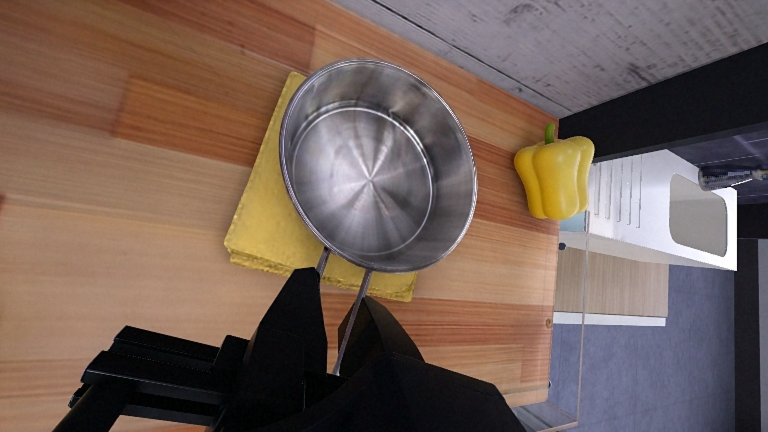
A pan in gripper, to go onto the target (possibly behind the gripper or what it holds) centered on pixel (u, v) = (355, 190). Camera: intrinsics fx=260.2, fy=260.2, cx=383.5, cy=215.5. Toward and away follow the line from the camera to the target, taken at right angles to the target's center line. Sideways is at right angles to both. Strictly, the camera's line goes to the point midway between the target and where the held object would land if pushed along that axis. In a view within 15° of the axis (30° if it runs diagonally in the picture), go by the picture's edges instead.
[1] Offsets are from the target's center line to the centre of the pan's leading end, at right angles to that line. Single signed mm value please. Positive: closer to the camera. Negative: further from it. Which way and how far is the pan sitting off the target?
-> -7.4
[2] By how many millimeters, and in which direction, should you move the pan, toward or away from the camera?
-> 7.4 mm toward the camera
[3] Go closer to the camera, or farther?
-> Closer.
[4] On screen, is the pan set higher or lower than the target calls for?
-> higher
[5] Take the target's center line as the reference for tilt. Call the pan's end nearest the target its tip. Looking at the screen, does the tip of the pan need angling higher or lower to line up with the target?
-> Higher
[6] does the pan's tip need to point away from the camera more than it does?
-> yes
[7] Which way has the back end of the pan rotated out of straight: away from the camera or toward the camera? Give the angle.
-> Away from the camera, 6°
